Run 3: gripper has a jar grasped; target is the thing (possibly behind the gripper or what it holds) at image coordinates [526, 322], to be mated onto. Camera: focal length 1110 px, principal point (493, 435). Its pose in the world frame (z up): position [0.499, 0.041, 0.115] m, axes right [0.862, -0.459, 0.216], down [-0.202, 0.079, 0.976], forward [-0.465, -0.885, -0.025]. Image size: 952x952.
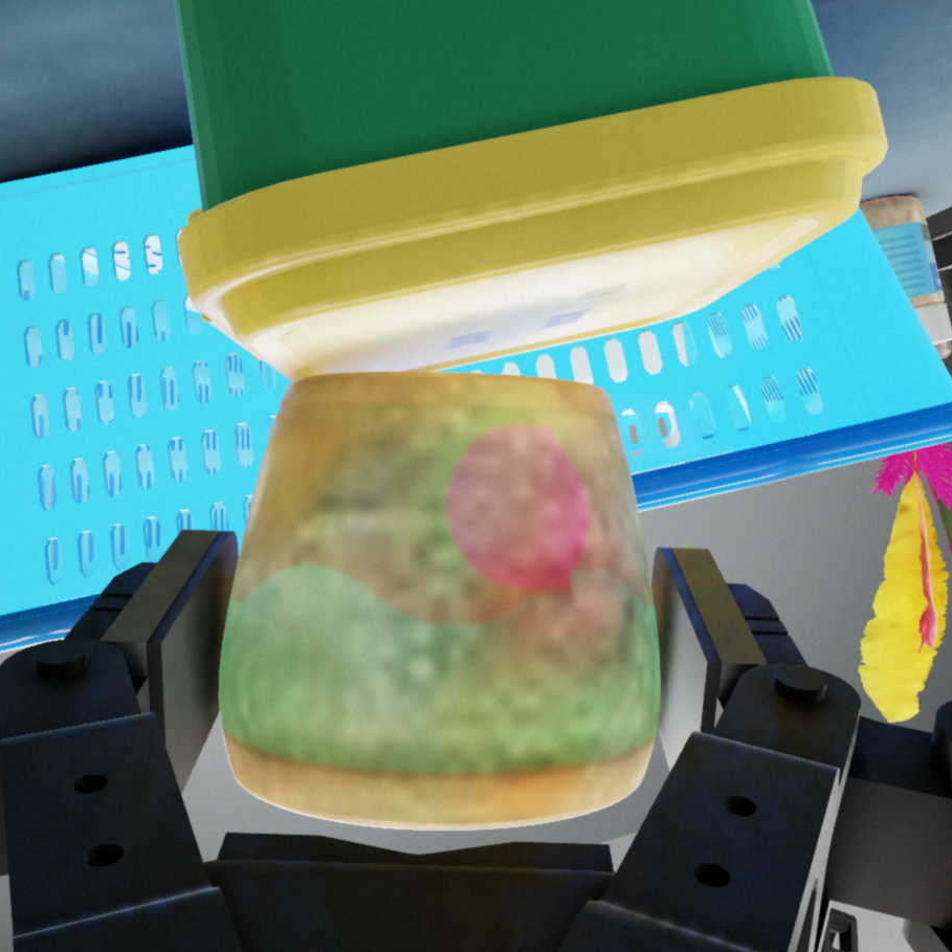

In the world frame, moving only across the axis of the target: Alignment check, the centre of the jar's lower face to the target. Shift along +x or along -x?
+x

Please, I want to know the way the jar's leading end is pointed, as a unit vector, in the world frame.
[0.21, -0.12, -0.97]

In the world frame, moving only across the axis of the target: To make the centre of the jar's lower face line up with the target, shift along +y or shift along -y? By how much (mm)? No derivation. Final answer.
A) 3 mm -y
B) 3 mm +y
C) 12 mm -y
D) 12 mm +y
B

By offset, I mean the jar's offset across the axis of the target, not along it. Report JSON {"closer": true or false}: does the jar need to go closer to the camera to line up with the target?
{"closer": true}

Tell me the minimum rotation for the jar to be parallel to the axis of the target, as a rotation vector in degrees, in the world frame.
[7, 12, 0]

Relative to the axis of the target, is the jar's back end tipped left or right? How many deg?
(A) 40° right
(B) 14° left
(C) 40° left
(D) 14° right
B

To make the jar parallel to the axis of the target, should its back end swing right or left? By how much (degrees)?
right, 14°

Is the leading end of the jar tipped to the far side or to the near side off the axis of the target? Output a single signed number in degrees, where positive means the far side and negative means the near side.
+1
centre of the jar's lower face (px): (449, 385)
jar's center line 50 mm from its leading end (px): (440, 747)
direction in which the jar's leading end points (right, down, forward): [0.02, -1.00, 0.04]
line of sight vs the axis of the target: 83°
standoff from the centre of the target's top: 5 mm
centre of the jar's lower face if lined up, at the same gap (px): (534, 360)
